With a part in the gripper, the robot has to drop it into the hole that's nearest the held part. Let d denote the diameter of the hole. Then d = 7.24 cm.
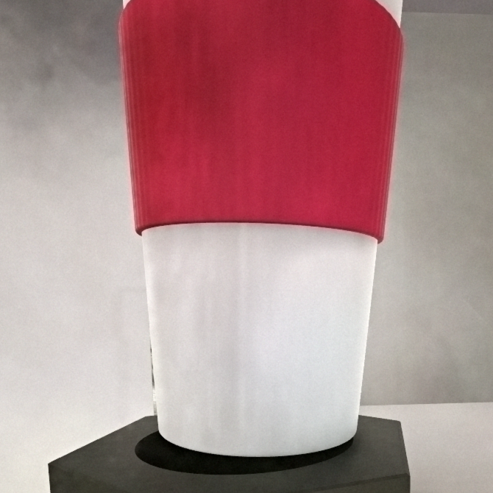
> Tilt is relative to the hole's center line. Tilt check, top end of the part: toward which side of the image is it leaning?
Right
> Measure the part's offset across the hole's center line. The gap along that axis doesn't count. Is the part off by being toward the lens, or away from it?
Away from the lens, 3.9 mm.
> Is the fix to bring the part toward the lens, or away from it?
Toward the lens, 3.9 mm.
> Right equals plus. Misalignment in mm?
4.5 mm
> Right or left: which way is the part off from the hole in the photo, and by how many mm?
Right, 4.5 mm
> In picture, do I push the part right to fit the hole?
No
